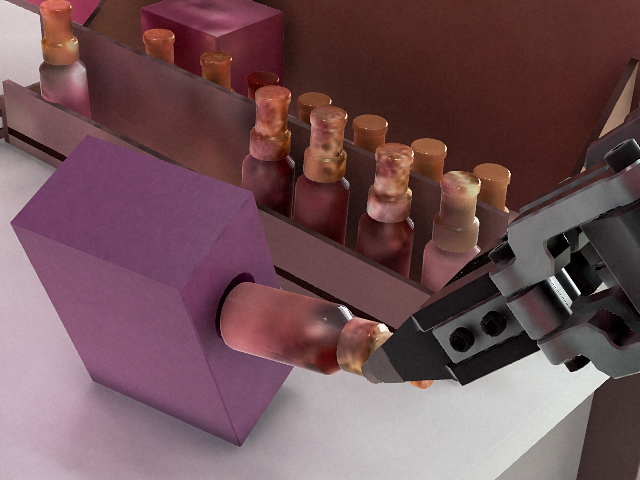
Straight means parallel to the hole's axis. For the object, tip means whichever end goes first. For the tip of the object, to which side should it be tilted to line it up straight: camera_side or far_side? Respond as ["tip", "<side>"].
["tip", "camera_side"]

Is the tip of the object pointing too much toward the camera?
No

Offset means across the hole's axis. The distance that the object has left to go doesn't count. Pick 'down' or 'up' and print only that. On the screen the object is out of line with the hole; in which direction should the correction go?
up

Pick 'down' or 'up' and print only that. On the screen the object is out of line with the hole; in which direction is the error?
down

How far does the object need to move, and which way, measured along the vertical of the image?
1.9 mm toward the top

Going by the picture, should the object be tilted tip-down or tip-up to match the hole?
tip-up

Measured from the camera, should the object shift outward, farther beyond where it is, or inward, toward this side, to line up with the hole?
Outward

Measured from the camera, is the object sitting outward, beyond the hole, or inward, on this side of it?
Inward
